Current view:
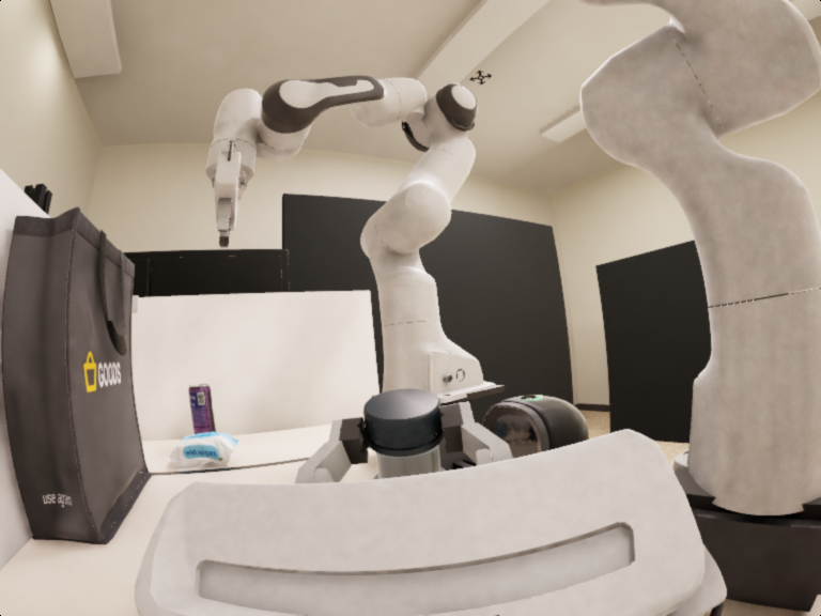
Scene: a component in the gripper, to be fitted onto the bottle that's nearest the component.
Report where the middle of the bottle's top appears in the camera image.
(407, 447)

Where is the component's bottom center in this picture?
(405, 436)

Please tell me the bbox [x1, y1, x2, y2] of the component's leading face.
[367, 418, 443, 456]

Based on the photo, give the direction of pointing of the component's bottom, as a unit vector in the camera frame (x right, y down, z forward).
[0.09, 0.98, 0.16]

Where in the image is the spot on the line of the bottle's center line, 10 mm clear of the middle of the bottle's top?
(405, 429)

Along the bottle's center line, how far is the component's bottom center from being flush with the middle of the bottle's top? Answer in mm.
6 mm

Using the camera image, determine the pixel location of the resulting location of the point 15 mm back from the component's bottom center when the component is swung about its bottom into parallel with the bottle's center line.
(402, 407)

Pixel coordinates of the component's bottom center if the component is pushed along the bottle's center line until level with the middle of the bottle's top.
(406, 447)

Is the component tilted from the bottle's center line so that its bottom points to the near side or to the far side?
Far side

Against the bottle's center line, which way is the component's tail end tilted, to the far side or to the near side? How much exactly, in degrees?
Near side, 15°

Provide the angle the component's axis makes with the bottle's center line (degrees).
15°
